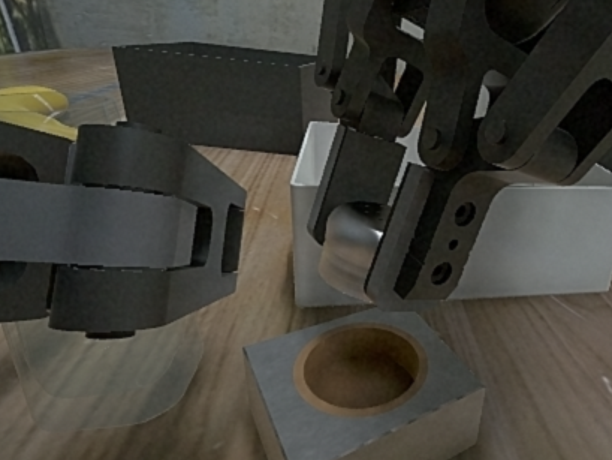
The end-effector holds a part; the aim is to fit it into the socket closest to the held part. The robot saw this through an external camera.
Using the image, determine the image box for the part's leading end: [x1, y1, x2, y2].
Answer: [318, 254, 426, 305]
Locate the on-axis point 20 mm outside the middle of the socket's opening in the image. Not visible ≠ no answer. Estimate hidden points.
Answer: (363, 310)
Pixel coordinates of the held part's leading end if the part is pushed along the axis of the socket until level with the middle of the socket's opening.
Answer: (372, 346)
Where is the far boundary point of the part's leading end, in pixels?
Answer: (372, 256)
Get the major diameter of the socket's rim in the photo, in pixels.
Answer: 116 px
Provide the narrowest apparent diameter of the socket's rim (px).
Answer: 80 px
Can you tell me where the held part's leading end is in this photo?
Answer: (374, 277)
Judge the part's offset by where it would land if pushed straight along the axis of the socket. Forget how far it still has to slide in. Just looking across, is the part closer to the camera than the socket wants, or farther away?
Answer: farther away
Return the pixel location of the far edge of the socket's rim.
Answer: (364, 327)
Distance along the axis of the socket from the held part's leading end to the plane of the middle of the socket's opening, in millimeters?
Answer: 27 mm
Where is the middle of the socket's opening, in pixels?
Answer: (362, 363)
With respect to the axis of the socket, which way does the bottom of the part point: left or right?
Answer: Left
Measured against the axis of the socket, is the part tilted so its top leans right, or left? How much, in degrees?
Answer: Right, 13°
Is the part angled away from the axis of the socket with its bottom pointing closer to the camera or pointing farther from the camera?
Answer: Closer
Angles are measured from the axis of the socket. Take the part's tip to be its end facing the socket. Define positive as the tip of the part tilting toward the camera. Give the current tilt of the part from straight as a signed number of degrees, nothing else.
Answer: 8
